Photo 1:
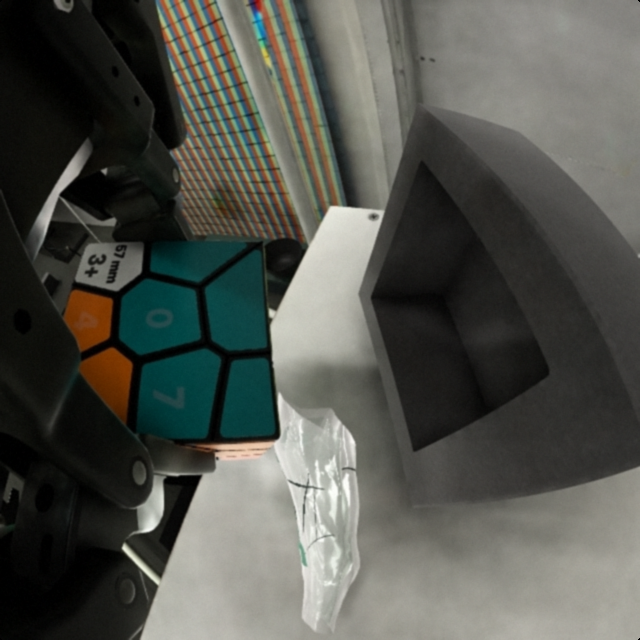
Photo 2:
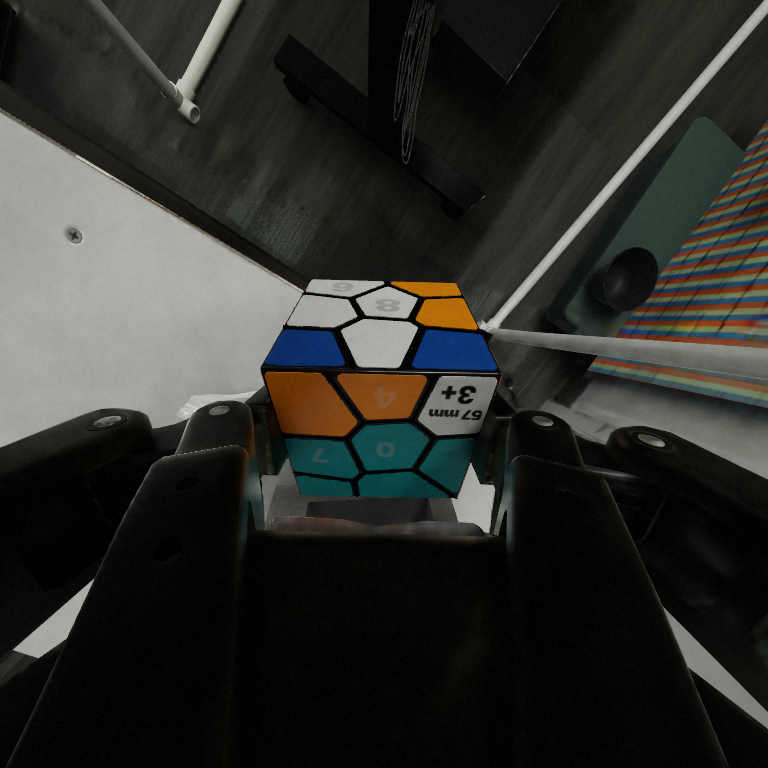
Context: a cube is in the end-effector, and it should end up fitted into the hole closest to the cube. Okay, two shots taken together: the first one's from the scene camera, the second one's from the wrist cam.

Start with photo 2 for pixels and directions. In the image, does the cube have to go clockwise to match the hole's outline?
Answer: No.
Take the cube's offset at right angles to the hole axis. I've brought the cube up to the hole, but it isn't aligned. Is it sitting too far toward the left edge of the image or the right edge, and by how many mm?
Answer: The right edge, 3.4 mm
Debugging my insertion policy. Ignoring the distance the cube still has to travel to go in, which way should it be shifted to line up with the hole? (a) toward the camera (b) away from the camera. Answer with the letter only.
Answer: a
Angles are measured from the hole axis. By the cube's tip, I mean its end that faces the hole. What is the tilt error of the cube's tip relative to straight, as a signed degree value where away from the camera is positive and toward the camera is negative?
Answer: +8°
